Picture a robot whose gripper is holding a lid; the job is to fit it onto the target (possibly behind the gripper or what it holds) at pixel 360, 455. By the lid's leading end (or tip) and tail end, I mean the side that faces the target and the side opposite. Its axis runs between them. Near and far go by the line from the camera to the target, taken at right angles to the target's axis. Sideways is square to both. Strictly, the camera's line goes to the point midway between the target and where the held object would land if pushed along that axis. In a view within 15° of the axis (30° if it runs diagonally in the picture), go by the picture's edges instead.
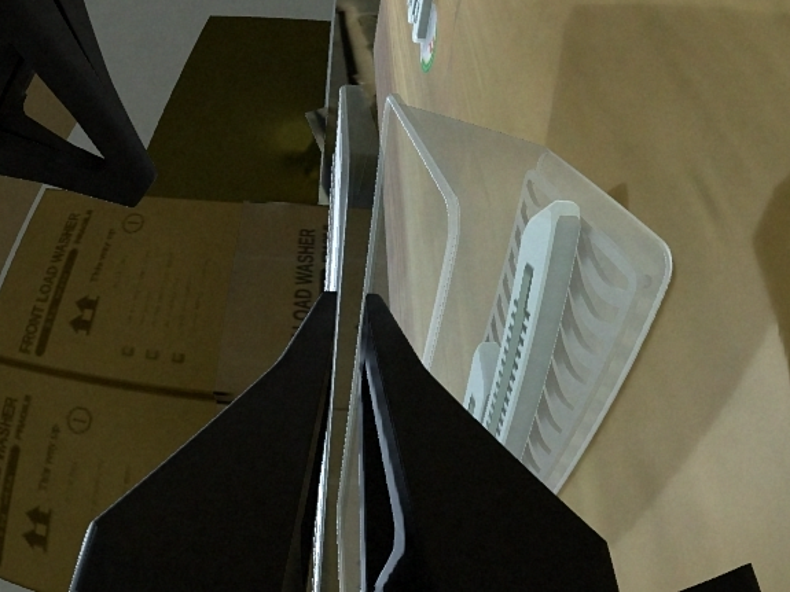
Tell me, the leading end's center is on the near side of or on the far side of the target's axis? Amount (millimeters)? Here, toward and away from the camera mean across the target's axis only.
Can't tell exactly from this view: somewhere between 1.0 mm to the far side and 22.0 mm to the far side. I'd look again from closer, or from another side.
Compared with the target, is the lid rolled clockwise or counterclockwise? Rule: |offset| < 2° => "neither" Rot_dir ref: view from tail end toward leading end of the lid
neither
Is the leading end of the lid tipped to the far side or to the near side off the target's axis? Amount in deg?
Near side, 1.3°
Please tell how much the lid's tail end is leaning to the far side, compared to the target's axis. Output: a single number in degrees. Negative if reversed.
1.3
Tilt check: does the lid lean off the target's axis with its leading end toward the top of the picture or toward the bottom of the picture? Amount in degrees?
Down, 0.7°
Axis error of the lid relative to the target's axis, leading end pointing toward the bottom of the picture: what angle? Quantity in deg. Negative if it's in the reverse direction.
0.7
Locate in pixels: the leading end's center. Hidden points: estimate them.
(340, 435)
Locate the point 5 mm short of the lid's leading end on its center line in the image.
(329, 434)
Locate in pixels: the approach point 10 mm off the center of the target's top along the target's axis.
(336, 455)
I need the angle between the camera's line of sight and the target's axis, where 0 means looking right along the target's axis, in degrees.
83.7°
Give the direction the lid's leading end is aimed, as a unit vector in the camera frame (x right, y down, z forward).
[1.00, 0.06, 0.06]
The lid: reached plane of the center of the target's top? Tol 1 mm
No
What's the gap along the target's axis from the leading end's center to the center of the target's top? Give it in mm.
7.9 mm
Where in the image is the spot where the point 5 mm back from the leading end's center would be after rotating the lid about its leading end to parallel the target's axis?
(329, 434)
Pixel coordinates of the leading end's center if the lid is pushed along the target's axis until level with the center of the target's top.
(358, 435)
